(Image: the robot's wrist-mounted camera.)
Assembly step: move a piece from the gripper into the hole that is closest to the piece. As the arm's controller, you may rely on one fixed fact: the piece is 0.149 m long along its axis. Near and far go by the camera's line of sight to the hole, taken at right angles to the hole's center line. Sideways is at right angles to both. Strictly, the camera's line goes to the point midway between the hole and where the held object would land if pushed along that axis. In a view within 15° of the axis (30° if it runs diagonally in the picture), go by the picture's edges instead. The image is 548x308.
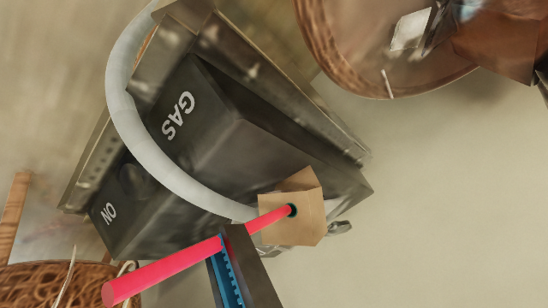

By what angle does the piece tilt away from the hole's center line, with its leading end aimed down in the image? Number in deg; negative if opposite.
-1
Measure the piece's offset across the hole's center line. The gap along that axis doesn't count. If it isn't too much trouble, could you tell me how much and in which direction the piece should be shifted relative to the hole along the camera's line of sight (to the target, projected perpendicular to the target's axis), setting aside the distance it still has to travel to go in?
2.2 mm toward the camera
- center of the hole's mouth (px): [290, 210]
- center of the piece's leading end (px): [286, 209]
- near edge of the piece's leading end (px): [291, 207]
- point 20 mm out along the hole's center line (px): [281, 214]
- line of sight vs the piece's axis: 26°
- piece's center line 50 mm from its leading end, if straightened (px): [260, 221]
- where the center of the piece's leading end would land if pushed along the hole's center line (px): [287, 209]
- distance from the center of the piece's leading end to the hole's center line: 2.8 mm
